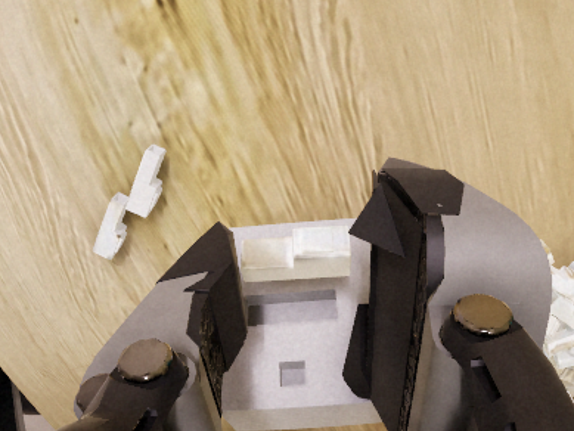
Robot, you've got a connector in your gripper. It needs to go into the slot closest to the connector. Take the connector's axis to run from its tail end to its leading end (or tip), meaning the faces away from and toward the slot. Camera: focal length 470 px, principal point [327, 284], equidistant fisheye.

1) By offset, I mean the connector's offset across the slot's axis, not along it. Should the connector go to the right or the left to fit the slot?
It should go to the left.
